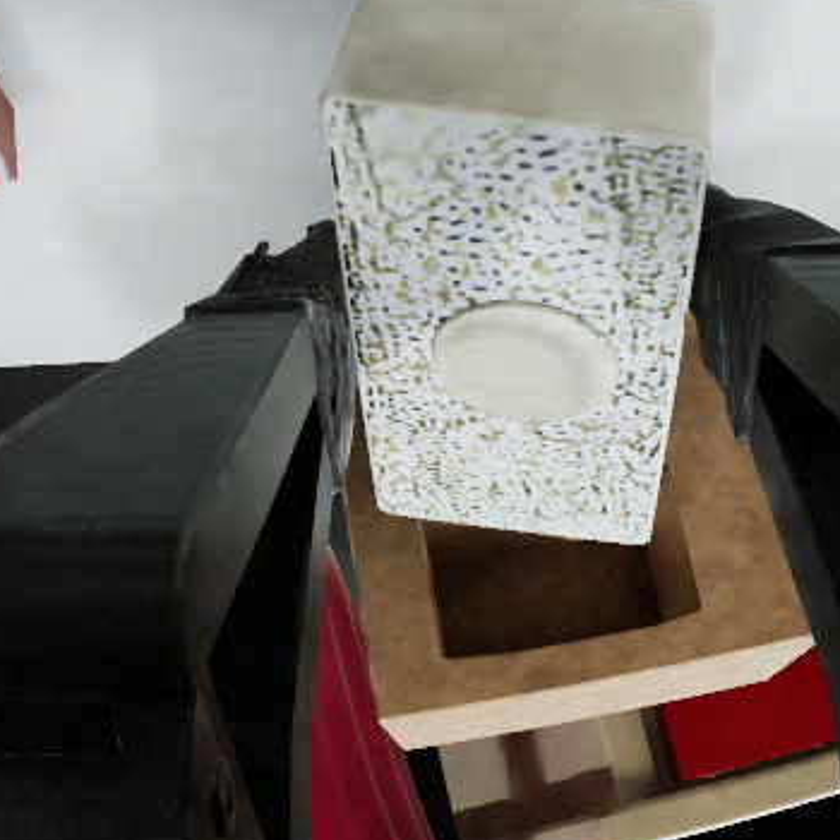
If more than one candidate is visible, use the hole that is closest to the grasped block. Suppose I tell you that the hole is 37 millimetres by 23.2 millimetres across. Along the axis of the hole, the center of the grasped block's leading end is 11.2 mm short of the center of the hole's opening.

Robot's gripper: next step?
Tilt the grasped block's back end 15.8° down in the image, pivoting on its leading end. Turn it 19.0° counterclockwise, as seen from its back end. Shift the grasped block 5.0 mm right and 11.2 mm down in the image. Then push it straight in.
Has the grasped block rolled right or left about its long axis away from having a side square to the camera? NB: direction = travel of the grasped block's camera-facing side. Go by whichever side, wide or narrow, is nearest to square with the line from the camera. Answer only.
left
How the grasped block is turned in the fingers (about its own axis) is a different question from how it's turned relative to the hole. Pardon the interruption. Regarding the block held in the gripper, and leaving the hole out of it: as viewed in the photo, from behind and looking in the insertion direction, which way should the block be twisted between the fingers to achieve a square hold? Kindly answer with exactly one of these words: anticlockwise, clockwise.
anticlockwise
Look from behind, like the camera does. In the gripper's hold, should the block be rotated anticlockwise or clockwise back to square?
It should be rotated anticlockwise by 13.6 degrees.
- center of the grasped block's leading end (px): (523, 463)
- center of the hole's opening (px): (558, 562)
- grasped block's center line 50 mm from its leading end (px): (525, 205)
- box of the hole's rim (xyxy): [415, 462, 703, 665]
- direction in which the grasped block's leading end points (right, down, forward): [0.01, 0.68, 0.73]
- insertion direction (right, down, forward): [0.00, 0.45, 0.89]
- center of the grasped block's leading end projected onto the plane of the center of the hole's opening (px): (522, 486)
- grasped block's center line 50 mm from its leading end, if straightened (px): (529, 315)
